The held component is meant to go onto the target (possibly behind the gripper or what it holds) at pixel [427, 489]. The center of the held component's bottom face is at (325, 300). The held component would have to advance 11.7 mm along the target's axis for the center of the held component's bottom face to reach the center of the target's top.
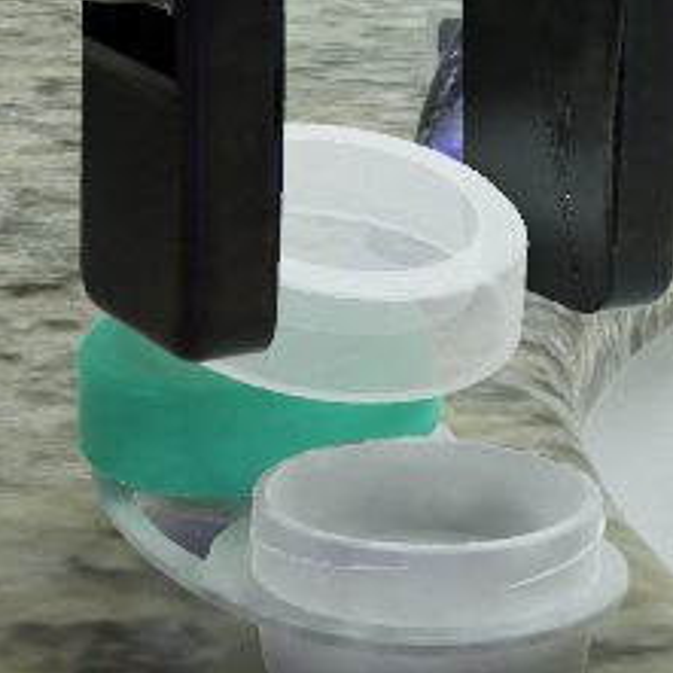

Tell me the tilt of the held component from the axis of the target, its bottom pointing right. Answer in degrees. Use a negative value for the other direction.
-8
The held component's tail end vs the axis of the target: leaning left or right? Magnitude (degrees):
8° right
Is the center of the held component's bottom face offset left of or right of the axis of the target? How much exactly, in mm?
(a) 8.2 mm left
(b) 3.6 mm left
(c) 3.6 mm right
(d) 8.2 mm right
a
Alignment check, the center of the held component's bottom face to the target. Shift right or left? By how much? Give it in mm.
8.2 mm right
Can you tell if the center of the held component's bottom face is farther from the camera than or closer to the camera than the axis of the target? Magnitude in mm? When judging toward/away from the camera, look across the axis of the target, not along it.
11.8 mm farther
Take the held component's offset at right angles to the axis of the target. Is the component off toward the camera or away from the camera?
away from the camera
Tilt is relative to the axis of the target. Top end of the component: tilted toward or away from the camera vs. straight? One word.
toward
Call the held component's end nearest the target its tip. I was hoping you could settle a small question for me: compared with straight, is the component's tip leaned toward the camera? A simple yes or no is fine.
No
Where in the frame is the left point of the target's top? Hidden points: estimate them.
(250, 488)
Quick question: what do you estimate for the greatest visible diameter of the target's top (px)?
347
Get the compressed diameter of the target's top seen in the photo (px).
113
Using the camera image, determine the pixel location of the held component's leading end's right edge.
(520, 326)
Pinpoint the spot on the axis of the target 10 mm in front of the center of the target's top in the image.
(429, 364)
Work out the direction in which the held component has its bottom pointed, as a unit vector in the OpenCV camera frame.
[-0.16, 0.91, 0.38]
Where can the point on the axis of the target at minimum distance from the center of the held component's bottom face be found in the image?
(429, 342)
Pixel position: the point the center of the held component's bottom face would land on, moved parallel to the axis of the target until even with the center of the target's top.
(324, 441)
